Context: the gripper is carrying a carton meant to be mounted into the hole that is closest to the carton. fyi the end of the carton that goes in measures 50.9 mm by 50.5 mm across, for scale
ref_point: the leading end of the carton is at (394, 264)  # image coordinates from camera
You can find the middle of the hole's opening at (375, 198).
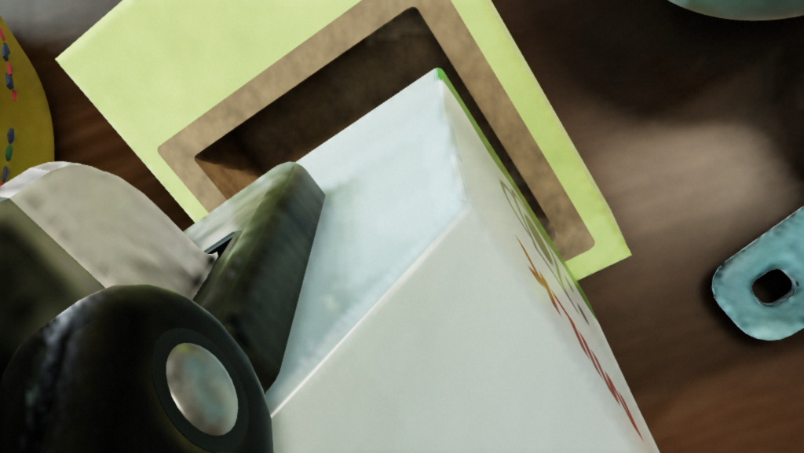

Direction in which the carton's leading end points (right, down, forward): [0.01, -0.42, 0.91]
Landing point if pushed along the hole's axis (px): (405, 220)
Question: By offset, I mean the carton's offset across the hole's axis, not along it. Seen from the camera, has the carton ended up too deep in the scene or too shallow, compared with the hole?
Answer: Too deep
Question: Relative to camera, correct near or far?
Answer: Near
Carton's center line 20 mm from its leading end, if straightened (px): (378, 332)
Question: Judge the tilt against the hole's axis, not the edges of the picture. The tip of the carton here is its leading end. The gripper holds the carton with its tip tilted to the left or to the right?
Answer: The tip is tilted to the left.
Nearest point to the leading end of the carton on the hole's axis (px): (360, 239)
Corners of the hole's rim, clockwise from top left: (192, 157), (414, 2), (560, 239), (346, 345)
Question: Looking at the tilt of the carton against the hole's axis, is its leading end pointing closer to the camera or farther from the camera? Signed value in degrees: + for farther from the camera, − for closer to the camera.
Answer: 3
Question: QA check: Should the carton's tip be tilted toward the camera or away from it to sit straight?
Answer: The tip should be tilted 3° toward the camera.
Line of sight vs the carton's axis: 28°
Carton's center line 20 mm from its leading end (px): (391, 329)
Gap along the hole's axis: 18 mm
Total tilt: 6°
